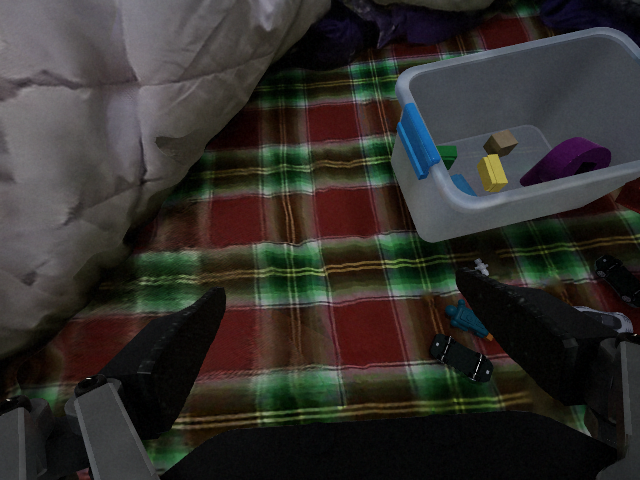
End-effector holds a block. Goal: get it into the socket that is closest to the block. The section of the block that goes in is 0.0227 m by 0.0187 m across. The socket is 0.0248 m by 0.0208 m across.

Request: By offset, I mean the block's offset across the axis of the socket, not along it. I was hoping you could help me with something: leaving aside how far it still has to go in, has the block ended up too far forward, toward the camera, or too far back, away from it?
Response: forward
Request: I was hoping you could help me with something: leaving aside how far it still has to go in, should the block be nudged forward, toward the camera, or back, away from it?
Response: back
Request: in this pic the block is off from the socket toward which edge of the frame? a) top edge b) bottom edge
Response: a
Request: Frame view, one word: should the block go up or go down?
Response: down
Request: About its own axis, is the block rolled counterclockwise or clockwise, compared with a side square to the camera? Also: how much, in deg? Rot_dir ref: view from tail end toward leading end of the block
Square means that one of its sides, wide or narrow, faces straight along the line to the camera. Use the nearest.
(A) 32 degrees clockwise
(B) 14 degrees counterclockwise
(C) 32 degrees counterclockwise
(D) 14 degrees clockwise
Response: C
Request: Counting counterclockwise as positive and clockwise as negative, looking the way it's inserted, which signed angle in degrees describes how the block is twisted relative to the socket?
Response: 17°
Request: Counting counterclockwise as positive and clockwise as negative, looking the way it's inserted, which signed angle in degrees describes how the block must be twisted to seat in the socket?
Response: -17°
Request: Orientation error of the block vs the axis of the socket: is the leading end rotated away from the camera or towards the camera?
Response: Towards
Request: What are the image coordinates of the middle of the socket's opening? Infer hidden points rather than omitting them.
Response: [583, 172]
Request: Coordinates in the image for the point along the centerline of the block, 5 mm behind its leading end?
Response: [633, 192]
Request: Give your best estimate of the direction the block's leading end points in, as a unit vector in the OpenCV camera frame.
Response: [-0.27, -0.60, 0.75]
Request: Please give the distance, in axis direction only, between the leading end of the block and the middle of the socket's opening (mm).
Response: 51.3
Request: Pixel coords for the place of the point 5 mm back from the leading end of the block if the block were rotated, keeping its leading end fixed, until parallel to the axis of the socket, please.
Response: [632, 192]
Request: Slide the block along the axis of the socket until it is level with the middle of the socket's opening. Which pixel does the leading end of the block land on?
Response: [585, 166]
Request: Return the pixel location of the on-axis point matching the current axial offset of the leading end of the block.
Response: [624, 195]
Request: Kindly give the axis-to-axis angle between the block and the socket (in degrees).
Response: 8
